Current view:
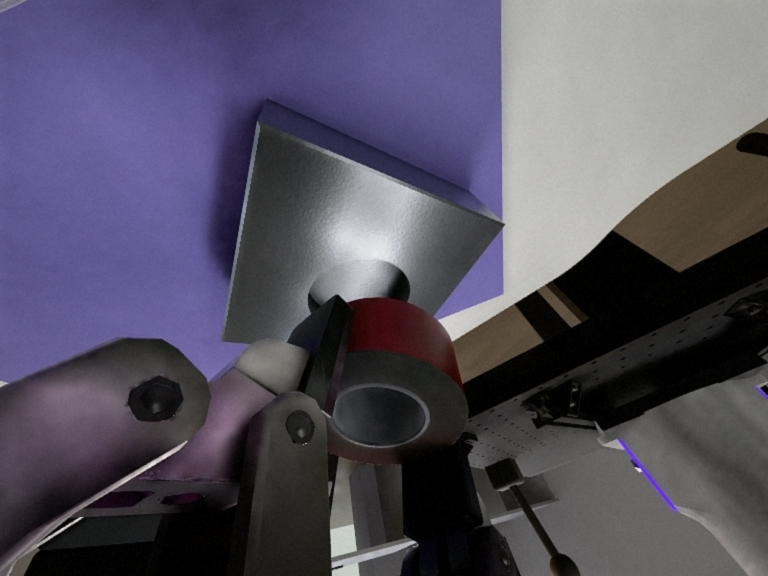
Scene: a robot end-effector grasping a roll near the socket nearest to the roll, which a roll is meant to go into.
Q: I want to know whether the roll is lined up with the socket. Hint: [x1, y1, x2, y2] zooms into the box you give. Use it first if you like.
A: [150, 170, 530, 550]
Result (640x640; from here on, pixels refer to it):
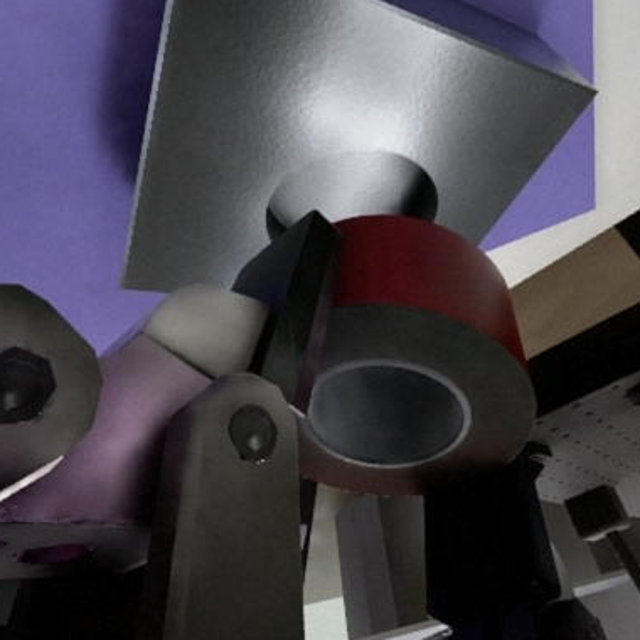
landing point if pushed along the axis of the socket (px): (356, 186)
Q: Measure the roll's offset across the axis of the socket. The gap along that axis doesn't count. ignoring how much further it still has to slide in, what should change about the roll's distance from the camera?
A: make it farther
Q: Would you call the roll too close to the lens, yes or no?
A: Yes
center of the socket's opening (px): (354, 218)
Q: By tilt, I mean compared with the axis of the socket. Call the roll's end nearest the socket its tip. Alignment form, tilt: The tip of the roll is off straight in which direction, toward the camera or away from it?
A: The tip is off straight by 15° away from the camera.
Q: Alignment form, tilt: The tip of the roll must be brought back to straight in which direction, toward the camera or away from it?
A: The tip must be brought back 15° toward the camera.
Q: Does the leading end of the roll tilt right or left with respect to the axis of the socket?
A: right
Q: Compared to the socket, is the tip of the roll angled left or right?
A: Right.
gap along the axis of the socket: 43.0 mm
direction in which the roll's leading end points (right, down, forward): [0.05, -0.51, 0.86]
